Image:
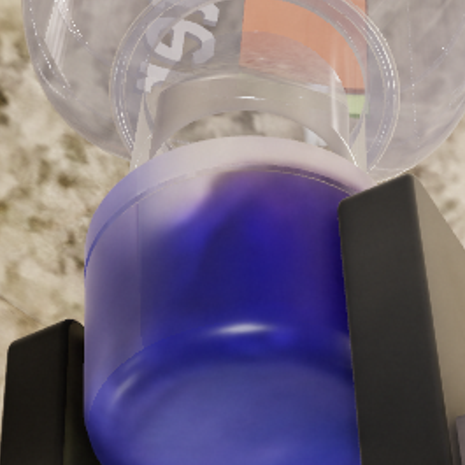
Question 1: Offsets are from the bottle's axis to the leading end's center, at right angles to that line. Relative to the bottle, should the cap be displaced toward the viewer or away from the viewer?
Away from the viewer
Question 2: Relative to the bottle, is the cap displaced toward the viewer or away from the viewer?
Toward the viewer
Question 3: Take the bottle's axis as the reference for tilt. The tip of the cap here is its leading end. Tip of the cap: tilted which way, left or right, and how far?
6° to the left
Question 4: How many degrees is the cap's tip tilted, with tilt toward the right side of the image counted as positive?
-6°
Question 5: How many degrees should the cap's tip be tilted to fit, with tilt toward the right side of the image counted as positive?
6°
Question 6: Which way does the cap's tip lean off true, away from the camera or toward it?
Toward
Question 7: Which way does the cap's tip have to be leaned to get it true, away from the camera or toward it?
Away
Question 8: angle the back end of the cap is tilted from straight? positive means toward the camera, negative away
-9°
